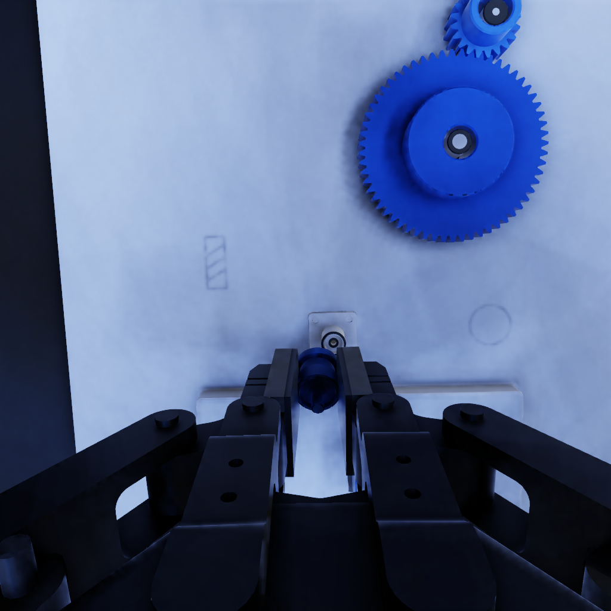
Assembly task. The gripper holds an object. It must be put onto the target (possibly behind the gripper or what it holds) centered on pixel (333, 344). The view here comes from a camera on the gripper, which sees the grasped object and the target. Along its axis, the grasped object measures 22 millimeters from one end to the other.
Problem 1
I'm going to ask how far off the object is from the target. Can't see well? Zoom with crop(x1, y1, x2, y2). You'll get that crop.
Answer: crop(280, 290, 410, 420)
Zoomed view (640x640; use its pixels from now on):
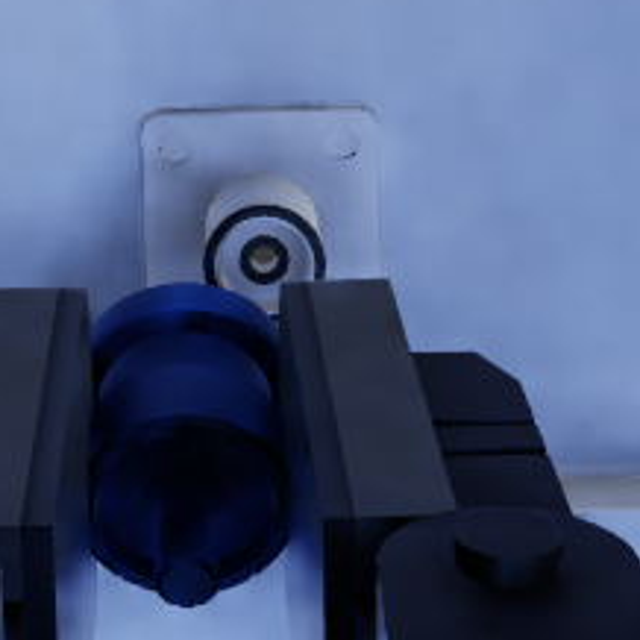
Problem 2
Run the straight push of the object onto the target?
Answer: Not yet. Swing the object's tail end 20° toward the top of the picture, pivoting on its leading end. Shift the object 5.4 mm to the right and 6.2 mm toward the top of the picture. Then push it straight on.
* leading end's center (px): (185, 372)
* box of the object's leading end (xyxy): [74, 278, 295, 462]
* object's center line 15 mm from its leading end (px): (186, 508)
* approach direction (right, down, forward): [0.04, -0.12, 0.99]
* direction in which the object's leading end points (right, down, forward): [0.02, -0.45, 0.89]
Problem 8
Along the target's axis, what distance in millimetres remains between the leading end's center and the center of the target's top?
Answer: Unclear when looking along the axis: probably 0 to 10 mm. A look from the side would settle it.
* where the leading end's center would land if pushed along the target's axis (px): (186, 353)
